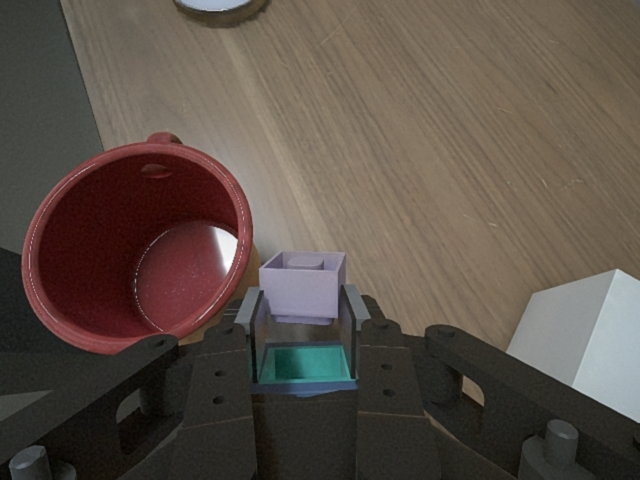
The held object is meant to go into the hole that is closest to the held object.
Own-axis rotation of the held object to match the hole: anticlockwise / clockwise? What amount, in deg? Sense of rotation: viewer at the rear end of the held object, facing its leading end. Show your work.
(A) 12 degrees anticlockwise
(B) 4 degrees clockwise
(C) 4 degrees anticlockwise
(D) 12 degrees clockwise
Across its leading end, its midline runs from [278, 309] to [336, 313]
Matched to the hole, that would run from [277, 312] to [336, 310]
So it's rolled about 12° clockwise
So: A
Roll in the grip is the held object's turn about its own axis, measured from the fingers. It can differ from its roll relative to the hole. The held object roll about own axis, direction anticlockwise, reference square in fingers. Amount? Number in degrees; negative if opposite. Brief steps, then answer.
Across its leading end, its midline runs from [278, 309] to [336, 313]
Square in the fingers, that would run from [277, 312] to [336, 310]
So it's rolled about 13° clockwise
So: -13
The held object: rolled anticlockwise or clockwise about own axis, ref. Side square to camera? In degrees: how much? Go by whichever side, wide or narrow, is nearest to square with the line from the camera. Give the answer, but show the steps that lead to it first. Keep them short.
Across its leading end, its midline runs from [278, 309] to [336, 313]
Square to the camera, that would run from [277, 312] to [336, 310]
So it's rolled about 12° clockwise
So: Clockwise, 12 degrees
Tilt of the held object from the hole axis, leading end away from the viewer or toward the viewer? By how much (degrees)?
Away, 8 degrees
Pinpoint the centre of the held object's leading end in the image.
[307, 311]
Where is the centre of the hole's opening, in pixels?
[307, 362]
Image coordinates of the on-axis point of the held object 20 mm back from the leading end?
[306, 268]
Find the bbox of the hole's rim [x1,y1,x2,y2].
[267, 347, 347, 380]
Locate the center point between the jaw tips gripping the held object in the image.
[303, 313]
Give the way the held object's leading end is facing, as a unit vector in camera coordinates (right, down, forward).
[0.01, 0.98, 0.20]
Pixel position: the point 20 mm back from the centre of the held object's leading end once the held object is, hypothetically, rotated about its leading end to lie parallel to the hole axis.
[305, 267]
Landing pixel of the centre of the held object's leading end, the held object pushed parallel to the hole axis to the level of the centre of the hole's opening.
[308, 362]
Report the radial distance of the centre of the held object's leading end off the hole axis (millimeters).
0.3 mm
